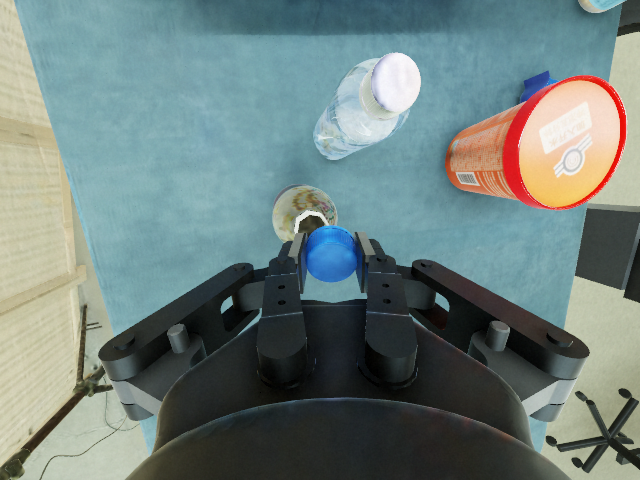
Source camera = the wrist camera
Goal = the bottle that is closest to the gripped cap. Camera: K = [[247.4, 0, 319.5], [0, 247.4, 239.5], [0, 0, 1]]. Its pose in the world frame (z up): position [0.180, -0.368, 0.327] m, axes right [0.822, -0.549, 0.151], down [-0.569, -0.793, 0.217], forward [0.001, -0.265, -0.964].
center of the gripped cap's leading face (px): (330,246)
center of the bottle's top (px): (312,230)
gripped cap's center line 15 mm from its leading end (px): (331,260)
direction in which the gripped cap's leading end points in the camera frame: [0.01, -0.53, 0.85]
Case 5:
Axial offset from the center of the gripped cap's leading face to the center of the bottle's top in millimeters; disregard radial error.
Can't tell exactly from nearly end-on: probably 11 to 30 mm. A side view would settle it.
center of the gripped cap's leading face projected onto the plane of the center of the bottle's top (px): (324,238)
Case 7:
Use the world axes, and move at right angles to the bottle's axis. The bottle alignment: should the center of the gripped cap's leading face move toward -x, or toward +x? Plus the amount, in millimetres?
-x, 3.3 mm
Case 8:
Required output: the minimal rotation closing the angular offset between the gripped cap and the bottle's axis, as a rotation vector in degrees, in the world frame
[-11, 18, 0]
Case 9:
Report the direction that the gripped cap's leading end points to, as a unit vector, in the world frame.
[0.30, 0.19, -0.93]
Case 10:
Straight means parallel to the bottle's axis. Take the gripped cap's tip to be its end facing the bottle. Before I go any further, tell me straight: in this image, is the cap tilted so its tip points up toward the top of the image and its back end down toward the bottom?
Yes
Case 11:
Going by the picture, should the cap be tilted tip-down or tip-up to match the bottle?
tip-down
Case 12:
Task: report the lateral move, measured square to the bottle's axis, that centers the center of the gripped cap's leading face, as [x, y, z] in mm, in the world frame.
[-3.3, 10.0, 0.0]
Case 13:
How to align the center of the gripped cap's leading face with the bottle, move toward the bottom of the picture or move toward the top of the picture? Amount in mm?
up, 6.5 mm
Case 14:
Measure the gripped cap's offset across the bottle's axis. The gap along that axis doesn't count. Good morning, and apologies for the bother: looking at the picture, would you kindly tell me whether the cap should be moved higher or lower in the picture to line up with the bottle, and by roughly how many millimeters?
Higher, by 6.5 mm
